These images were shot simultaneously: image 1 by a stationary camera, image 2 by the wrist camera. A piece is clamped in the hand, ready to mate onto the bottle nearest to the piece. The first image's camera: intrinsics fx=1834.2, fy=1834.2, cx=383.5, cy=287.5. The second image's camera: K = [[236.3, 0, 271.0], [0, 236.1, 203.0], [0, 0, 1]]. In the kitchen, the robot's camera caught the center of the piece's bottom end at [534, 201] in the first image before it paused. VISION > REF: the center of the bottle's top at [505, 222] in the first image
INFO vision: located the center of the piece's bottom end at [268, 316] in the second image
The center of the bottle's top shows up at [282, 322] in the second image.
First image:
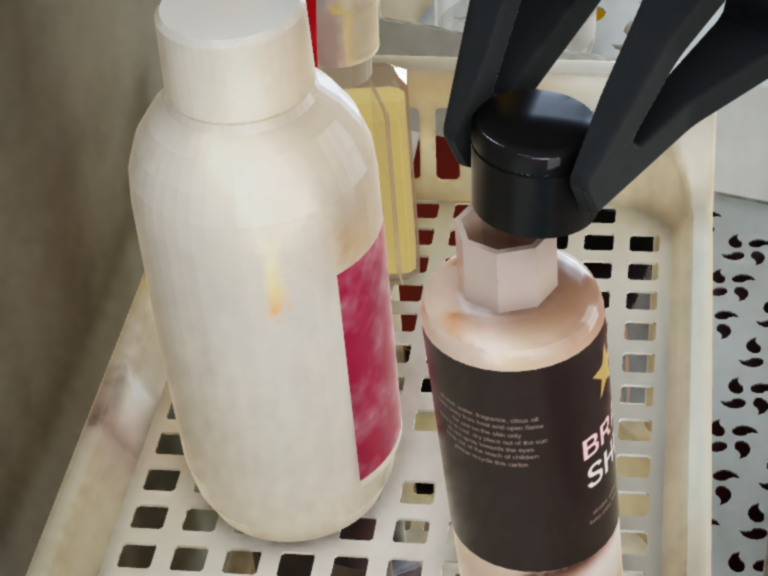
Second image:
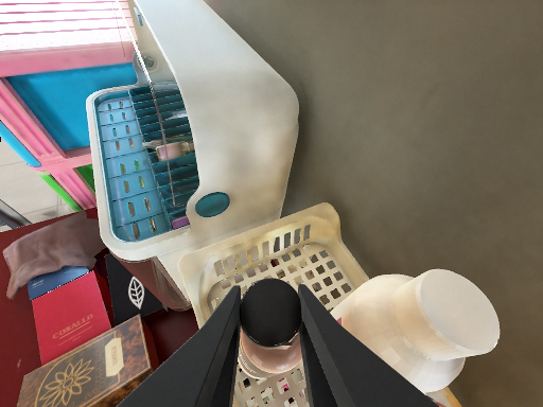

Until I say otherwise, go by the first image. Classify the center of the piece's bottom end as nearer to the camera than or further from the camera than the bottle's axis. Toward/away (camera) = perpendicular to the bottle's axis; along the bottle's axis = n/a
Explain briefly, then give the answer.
The first image: lower end at [534, 201], bottle at [505, 222]
The second image: lower end at [268, 316], bottle at [282, 322]
Let g be the gap along the axis, d the offset away from the first image's camera, and s the offset to the right in the first image
s ≈ 6.3 mm
In the first image it looks 4.1 mm out along the axis: 0.8 g + 0.6 d - 0.01 s = 4.1
In the second image it looks -6.6 mm across the axis (right is positive): 0.93 d - 0.38 s = -6.6
Solving: g = 8.6 mm, d = -4.5 mm
So: Nearer
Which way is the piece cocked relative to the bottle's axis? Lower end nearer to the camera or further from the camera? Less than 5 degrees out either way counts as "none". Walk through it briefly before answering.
Lower end at [534, 201]
10 mm back along its center line: [538, 160]
If it were straight, that would be at [533, 161]
The difference has a component of 0.9 px further from the camera
At about 2.81 px/mm, that's 0.9 / 2.81 = 0.3 mm
Its rear end leans asin(0.3 / 10) = 2° that way, so its lower end points nearer to the camera
So: none
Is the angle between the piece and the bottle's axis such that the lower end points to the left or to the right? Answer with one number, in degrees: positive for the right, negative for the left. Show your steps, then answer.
Lower end at [534, 201]
10 mm back along its center line: [538, 160]
If it were straight, that would be at [533, 161]
The difference has a component of 4.8 px to the right
At about 4.95 px/mm, that's 4.8 / 4.95 = 1.0 mm
Its rear end leans asin(1.0 / 10) = 6° that way, so its lower end points to the left
So: -6
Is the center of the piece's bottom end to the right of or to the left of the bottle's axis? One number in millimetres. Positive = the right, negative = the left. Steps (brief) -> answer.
Lower end at [534, 201], bottle at [505, 222]
Gap along the axis ≈ 8.6 mm
Pushed straight on, it lands at [535, 234]
Its miss has a component of 30.0 px to the right
Scale that way ≈ 4.77 px/mm
Offset = 30.0 / 4.77 = 6.3 mm
So: +6.3
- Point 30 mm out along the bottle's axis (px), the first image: [500, 102]
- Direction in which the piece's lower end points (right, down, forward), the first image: [-0.03, 0.80, 0.60]
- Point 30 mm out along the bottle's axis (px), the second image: [291, 307]
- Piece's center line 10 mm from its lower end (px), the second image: [268, 313]
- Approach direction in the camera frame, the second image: [-0.09, 0.60, 0.79]
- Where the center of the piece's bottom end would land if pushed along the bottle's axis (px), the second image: [266, 320]
